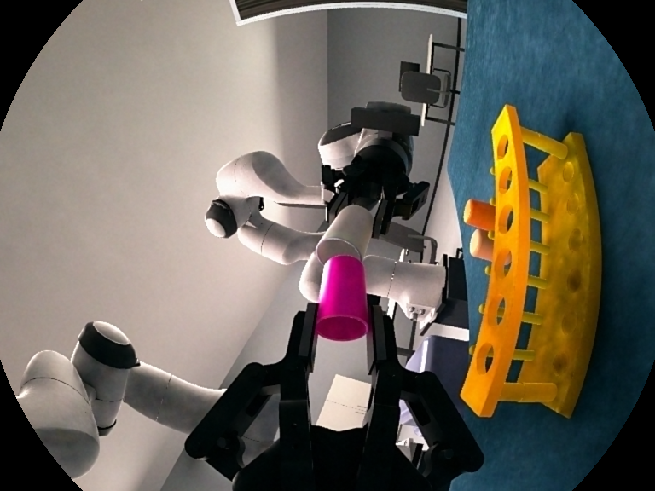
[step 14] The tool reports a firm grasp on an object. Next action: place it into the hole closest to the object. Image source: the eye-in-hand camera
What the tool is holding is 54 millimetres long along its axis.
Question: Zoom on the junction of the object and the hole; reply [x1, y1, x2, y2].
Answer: [270, 210, 430, 370]
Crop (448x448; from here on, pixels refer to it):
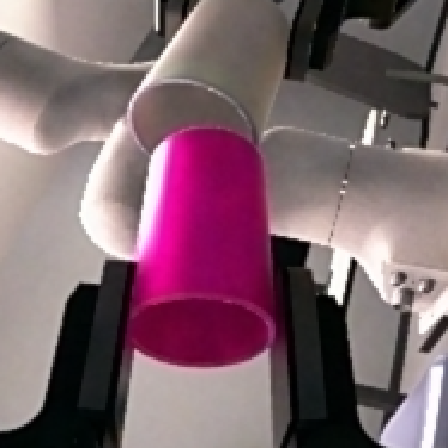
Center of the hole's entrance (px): (191, 132)
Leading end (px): (207, 160)
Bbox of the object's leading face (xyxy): [156, 122, 259, 194]
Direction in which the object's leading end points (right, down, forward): [0.07, -0.65, 0.75]
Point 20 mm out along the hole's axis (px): (166, 185)
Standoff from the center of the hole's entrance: 0.004 m
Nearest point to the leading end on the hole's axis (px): (186, 142)
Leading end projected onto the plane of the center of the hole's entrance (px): (212, 150)
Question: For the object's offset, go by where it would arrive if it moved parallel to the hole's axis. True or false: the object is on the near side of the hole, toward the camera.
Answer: False
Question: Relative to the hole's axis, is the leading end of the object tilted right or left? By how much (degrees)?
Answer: Left, 14.9°
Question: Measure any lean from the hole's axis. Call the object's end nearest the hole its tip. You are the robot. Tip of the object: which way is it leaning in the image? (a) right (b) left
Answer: b
